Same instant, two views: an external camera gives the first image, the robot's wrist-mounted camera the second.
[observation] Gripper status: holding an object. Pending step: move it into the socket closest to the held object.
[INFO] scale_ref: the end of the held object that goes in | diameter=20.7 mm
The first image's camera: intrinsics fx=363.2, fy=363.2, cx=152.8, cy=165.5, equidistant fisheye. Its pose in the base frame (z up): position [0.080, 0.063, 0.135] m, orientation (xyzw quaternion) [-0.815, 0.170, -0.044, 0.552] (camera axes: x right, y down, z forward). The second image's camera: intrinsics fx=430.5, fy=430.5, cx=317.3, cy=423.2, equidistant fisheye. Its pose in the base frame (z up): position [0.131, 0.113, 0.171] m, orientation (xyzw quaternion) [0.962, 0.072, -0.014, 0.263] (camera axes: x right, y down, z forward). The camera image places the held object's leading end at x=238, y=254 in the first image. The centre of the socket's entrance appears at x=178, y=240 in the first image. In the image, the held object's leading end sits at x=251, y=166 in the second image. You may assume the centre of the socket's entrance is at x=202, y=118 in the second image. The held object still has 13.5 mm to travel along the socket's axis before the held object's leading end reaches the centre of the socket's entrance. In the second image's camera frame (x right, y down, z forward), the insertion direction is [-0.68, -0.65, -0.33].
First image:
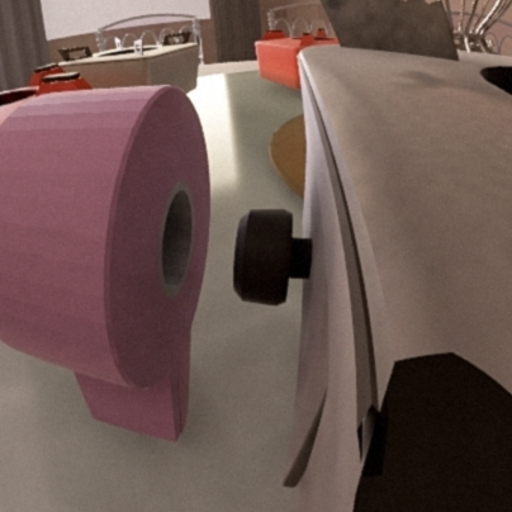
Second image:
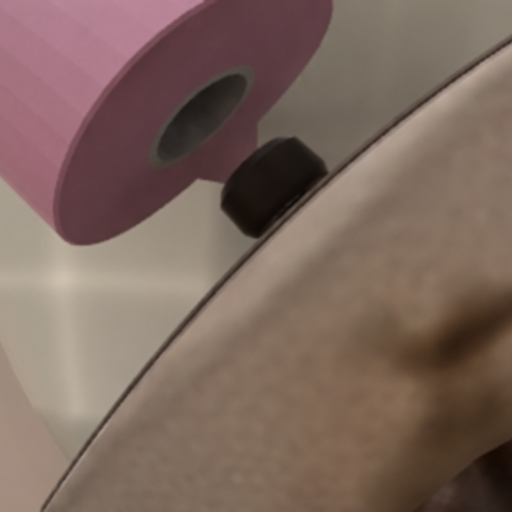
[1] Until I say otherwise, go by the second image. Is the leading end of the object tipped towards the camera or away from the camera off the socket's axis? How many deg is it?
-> 0 degrees

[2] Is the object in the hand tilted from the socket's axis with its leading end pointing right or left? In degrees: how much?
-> 0 degrees

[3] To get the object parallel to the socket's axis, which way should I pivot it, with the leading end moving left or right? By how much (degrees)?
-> 0 degrees

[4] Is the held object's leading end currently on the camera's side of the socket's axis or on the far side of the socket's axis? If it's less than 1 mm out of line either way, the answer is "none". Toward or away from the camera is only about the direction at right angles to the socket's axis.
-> far side

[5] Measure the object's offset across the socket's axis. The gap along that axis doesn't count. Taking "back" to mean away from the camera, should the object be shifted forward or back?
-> forward
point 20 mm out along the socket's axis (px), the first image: x=269, y=247
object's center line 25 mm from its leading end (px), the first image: x=354, y=260
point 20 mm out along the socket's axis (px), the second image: x=276, y=186
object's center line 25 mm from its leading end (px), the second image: x=342, y=257
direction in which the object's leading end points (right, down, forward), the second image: [-0.69, -0.65, -0.32]
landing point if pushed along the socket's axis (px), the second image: x=203, y=122
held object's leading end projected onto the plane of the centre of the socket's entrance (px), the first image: x=178, y=248

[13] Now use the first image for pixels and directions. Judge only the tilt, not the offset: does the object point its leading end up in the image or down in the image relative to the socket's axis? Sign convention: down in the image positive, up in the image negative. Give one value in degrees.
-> 1
